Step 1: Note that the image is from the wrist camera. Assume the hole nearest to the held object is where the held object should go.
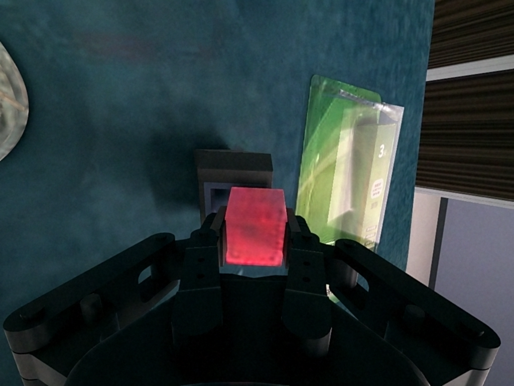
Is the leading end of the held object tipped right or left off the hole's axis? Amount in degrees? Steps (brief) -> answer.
Leading end at [256, 210]
30 mm back along its center line: [255, 239]
If it were straight, that would be at [255, 235]
The difference has a component of 0.1 px left
At about 1.67 px/mm, that's 0.1 / 1.67 = 0.1 mm
Its tail end leans asin(0.1 / 30) = 0° that way
Answer: 0 deg
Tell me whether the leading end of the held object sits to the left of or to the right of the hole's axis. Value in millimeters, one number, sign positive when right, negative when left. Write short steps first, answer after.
Leading end at [256, 210], hole at [235, 212]
Gap along the axis ≈ 5.3 mm
Pushed straight in, it lands at [256, 206]
Its miss has a component of 19.9 px right
Scale that way ≈ 1.37 px/mm
Offset = 19.9 / 1.37 = 14.5 mm
Answer: 14.5
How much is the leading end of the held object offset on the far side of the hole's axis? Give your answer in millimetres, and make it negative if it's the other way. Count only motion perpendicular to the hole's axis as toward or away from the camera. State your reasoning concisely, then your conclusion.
Leading end at [256, 210], hole at [235, 212]
Gap along the axis ≈ 5.3 mm
Pushed straight in, it lands at [256, 206]
Its miss has a component of 8.2 px to the near side
Scale that way ≈ 1.19 px/mm
Offset = 8.2 / 1.19 = 6.9 mm
Answer: -6.9
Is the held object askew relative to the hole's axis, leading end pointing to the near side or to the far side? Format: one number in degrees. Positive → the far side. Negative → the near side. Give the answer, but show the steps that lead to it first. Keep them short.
If it were straight, the held object would be seen about 30° from end-on
It's seen about 35° from end-on
Its tail end leans 35 - 30 = 5° to the far side, so its leading end points to the near side
Answer: -5
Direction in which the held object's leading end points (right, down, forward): [0.02, -0.52, 0.85]
